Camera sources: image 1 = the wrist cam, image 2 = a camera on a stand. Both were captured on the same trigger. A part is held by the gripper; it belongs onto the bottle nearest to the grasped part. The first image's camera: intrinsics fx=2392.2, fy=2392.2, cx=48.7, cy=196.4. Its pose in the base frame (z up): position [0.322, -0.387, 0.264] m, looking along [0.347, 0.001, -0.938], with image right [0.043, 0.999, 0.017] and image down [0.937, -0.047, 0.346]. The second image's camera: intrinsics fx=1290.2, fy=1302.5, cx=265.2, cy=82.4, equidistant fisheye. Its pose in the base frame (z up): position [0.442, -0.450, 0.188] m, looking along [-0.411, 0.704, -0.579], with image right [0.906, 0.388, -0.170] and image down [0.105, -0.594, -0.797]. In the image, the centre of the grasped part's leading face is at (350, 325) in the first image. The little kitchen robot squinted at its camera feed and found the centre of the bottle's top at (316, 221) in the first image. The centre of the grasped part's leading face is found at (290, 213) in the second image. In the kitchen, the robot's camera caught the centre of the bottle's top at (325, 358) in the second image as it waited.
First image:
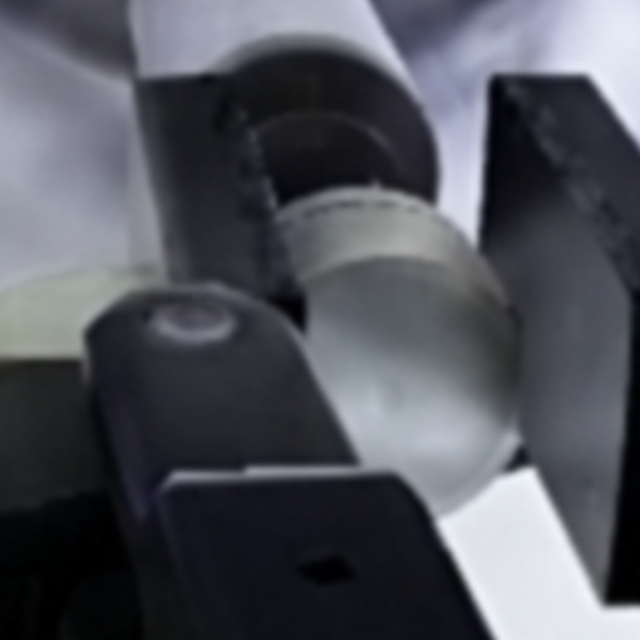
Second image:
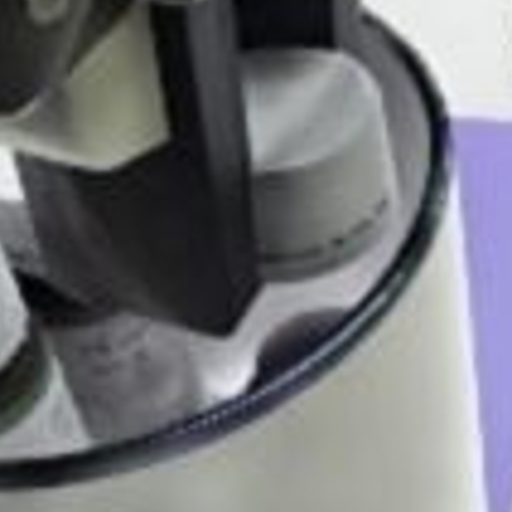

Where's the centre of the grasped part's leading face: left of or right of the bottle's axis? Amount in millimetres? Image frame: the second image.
Left, 0.4 mm
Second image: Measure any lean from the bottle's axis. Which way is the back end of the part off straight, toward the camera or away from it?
Away from the camera, by 2.7°.
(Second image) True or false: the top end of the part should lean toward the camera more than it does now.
True
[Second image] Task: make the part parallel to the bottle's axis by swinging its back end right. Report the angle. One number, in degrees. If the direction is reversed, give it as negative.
0.1
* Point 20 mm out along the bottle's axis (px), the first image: (349, 317)
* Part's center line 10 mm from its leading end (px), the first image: (375, 378)
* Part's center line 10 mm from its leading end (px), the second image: (273, 133)
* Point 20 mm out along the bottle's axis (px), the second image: (297, 228)
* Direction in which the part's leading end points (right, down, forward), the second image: [0.18, 0.82, 0.54]
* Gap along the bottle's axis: 22.2 mm
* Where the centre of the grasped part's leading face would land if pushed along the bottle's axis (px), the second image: (322, 360)
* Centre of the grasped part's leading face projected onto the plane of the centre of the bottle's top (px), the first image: (313, 218)
